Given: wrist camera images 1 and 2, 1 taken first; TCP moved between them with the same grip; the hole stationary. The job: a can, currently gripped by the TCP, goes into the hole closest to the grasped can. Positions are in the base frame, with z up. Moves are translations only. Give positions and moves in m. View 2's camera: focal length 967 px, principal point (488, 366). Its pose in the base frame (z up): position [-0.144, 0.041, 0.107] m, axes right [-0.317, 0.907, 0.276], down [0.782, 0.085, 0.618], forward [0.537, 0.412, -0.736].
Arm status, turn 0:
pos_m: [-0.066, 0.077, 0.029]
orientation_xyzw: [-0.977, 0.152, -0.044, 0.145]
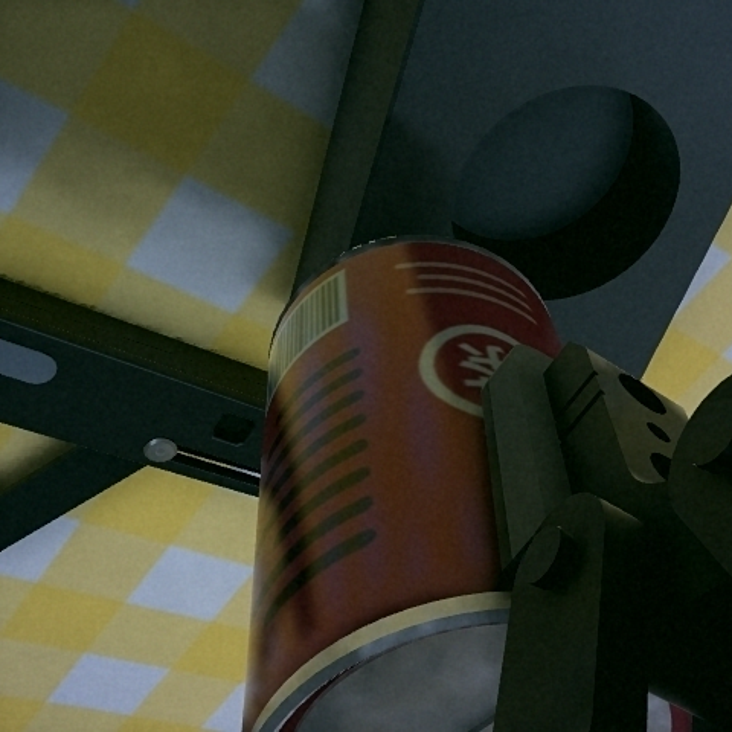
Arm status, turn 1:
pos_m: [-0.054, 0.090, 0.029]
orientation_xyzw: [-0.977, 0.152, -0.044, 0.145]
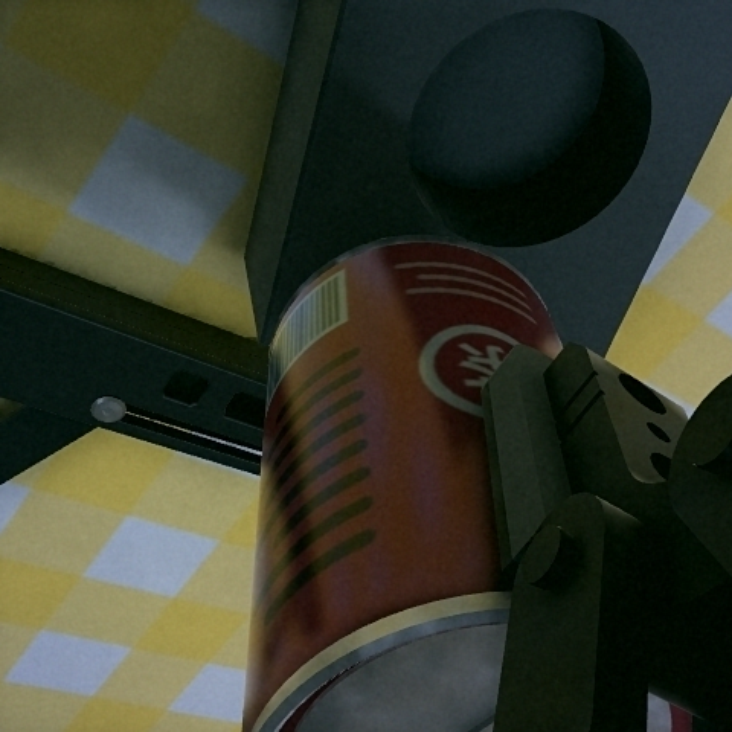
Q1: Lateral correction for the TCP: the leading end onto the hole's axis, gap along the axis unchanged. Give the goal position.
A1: [-0.084, 0.115, 0.029]
